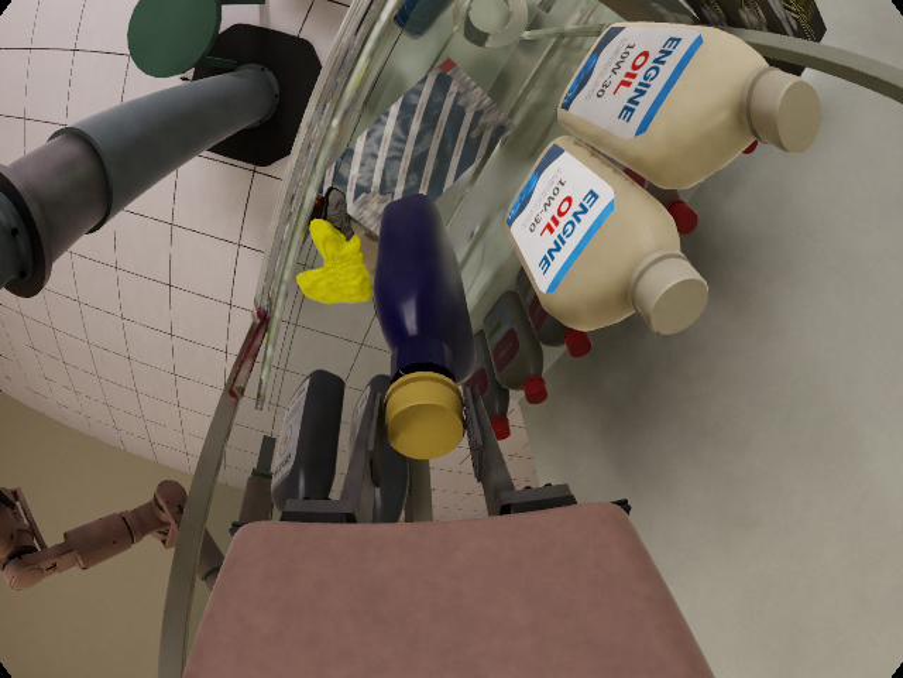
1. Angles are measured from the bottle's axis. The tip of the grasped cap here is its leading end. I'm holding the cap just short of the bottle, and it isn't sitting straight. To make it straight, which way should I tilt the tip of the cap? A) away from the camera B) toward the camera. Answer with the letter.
B

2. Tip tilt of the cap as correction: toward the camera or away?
As correction, the tip should be tilted 14° toward the camera.

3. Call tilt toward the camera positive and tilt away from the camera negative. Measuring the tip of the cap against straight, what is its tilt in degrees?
-14°
